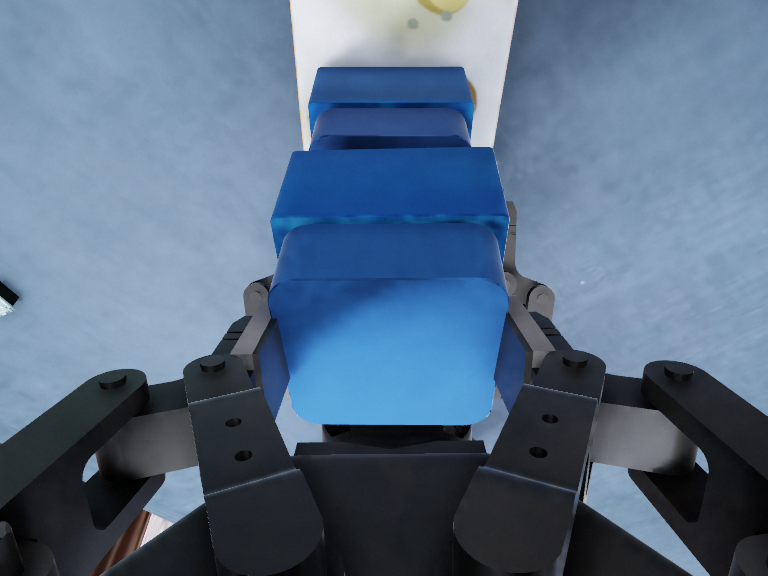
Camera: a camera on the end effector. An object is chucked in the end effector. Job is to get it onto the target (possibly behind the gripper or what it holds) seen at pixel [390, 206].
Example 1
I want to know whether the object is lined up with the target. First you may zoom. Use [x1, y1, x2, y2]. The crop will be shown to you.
[220, 30, 570, 380]
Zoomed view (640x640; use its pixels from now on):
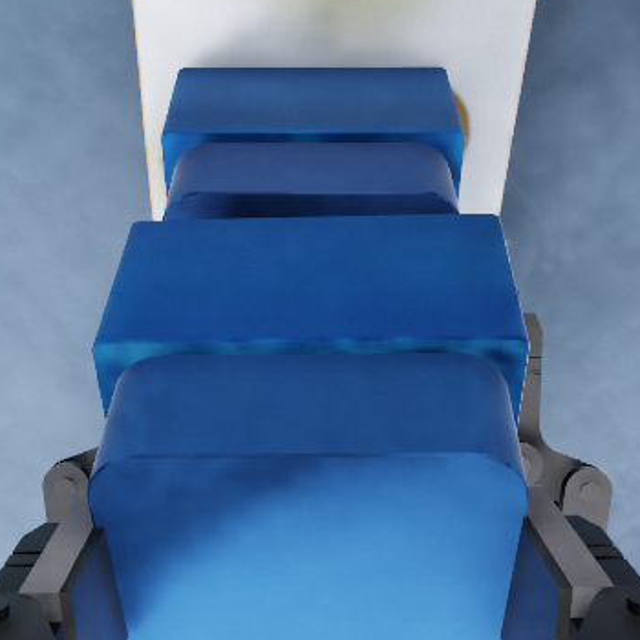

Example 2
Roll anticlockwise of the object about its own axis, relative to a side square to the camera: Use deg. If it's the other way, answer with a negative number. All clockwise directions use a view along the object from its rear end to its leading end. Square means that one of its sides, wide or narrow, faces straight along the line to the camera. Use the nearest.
3

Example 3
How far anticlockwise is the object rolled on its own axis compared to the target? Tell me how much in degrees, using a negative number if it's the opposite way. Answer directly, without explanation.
1

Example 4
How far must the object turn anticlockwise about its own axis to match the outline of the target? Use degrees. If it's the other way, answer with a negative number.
-1

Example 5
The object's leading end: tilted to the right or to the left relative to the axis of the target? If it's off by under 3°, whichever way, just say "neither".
neither

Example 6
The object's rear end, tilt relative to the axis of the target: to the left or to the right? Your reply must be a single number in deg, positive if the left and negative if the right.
1

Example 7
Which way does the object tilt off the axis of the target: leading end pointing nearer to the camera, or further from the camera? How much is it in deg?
0°

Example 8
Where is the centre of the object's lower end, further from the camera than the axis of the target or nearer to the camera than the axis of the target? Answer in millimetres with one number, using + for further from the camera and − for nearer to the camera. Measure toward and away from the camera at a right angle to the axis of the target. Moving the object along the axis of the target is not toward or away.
-3.0

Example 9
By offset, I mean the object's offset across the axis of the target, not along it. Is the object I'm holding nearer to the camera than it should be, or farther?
It's nearer than it should be.

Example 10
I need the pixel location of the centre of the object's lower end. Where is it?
(317, 369)

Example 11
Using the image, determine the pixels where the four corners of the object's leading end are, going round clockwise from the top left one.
(128, 219), (502, 213), (471, 491), (172, 492)

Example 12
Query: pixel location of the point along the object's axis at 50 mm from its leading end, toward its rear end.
(312, 559)

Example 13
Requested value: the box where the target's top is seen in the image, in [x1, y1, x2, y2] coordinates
[155, 190, 467, 433]

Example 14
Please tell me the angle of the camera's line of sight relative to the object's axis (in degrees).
36°

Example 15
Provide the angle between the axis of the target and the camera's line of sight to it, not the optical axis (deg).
33°

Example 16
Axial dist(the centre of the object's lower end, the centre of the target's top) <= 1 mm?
No

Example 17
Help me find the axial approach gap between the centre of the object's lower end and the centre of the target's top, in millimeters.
20.7 mm

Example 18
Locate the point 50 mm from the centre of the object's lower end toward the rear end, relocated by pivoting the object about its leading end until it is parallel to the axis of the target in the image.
(318, 558)

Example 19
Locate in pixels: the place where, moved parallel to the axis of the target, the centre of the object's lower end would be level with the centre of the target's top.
(317, 311)
